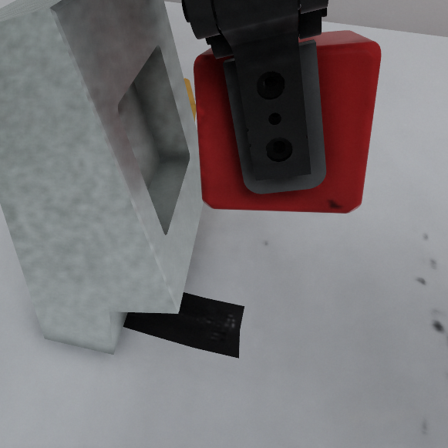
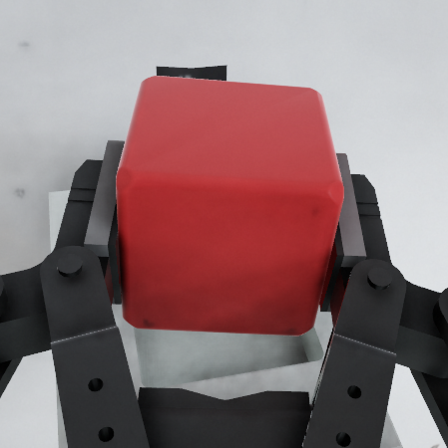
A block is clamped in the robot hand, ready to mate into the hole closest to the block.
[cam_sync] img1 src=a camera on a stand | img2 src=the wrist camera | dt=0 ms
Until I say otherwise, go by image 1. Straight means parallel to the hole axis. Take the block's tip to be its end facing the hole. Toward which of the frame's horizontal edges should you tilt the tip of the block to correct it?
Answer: Toward the bottom edge
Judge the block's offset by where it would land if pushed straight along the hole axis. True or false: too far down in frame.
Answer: False
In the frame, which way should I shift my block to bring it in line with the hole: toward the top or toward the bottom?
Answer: bottom
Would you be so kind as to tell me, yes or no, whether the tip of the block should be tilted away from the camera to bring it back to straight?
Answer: Yes
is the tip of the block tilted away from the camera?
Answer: no
